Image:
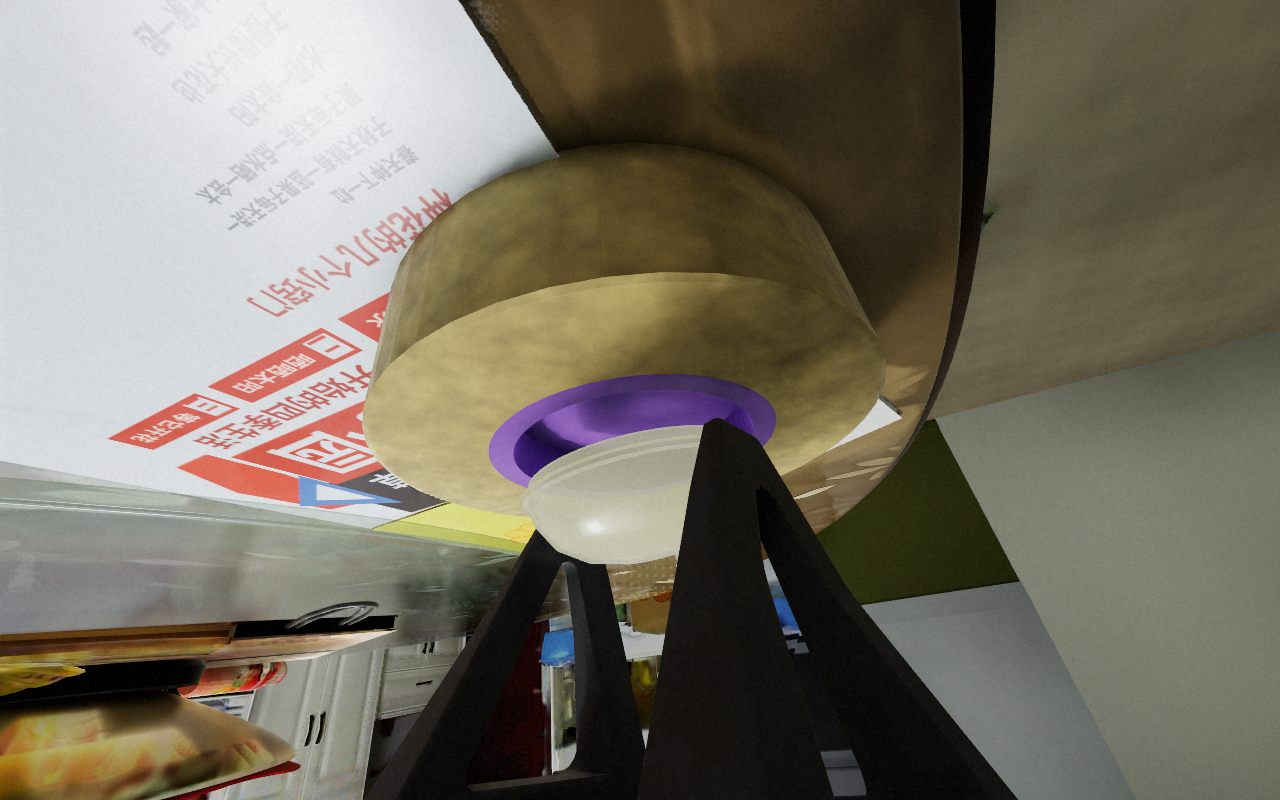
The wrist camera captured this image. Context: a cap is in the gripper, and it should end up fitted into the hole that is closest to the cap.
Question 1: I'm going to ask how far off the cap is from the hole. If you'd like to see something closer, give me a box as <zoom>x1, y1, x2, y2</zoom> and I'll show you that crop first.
<zoom>300, 220, 850, 770</zoom>
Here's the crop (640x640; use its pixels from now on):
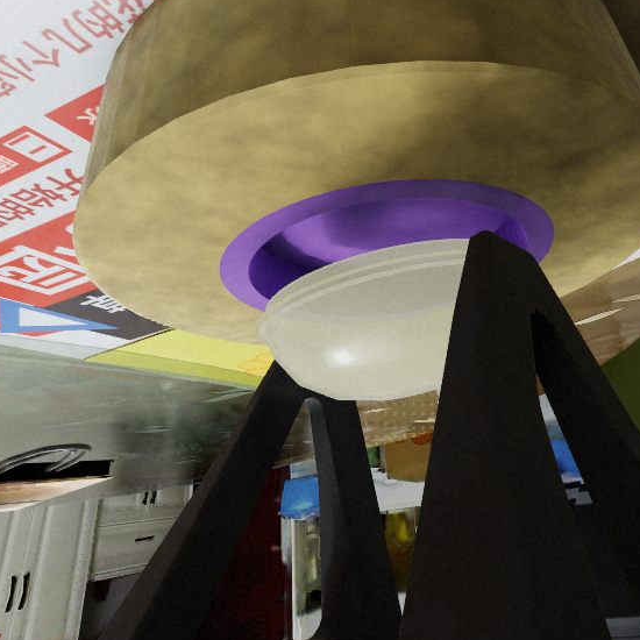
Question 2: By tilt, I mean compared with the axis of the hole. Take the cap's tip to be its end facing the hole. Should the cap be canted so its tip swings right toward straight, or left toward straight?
Right
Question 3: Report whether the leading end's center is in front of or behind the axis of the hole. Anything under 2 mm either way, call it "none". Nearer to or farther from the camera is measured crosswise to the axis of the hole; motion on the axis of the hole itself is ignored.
In front
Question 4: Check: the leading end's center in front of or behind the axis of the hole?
In front
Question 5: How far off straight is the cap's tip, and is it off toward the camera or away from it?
4°, toward the camera
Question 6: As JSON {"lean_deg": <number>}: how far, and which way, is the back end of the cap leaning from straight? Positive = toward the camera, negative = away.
{"lean_deg": -4}
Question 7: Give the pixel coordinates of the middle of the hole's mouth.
(390, 270)
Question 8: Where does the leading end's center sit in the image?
(393, 292)
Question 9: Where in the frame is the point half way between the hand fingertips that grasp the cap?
(393, 297)
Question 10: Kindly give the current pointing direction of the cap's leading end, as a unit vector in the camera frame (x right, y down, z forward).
[-0.21, -0.88, 0.43]
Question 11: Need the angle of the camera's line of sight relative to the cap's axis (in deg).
74
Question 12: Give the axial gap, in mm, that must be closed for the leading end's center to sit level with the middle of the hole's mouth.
7.4 mm
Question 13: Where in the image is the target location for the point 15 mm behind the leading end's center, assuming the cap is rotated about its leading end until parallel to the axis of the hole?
(402, 363)
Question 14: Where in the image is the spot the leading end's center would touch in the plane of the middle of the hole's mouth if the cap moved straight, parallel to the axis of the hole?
(389, 261)
